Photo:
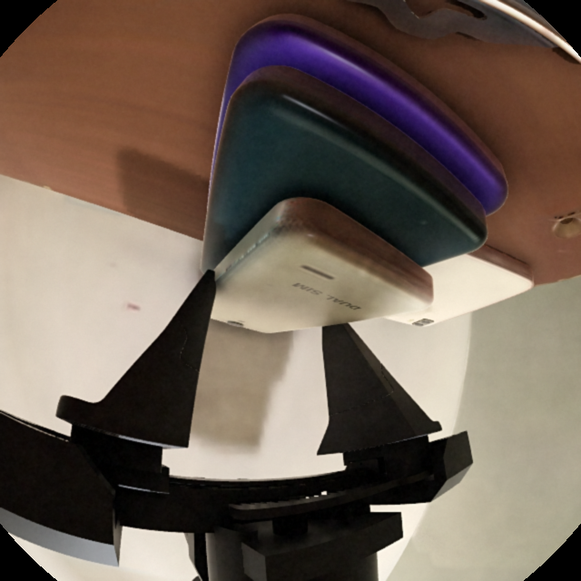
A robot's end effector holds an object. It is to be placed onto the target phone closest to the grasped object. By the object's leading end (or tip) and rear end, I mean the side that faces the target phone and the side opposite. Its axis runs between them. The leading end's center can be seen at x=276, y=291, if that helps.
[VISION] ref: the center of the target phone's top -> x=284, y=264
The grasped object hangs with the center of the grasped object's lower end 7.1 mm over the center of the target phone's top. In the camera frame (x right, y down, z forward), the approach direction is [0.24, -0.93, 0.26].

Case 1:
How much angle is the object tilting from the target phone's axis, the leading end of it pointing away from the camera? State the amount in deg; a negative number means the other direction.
4
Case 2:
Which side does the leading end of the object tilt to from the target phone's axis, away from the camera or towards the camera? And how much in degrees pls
4° away
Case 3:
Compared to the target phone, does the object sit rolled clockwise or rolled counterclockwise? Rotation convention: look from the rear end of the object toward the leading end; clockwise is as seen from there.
clockwise
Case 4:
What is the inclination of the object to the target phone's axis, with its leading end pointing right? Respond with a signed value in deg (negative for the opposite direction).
-5
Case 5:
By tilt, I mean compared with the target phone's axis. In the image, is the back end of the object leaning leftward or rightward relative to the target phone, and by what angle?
Rightward, 5°
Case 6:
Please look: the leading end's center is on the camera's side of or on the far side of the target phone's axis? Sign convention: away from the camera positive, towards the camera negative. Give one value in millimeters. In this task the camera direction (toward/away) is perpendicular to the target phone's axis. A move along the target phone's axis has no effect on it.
18.6
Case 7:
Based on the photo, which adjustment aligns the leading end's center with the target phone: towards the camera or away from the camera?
towards
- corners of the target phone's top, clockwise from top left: x=235, y=79, x=498, y=247, x=295, y=307, x=200, y=275
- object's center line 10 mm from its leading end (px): x=272, y=311
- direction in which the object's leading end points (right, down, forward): [0.16, -0.94, 0.32]
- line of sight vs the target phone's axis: 70°
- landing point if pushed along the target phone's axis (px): x=279, y=277
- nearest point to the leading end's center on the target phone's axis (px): x=279, y=280
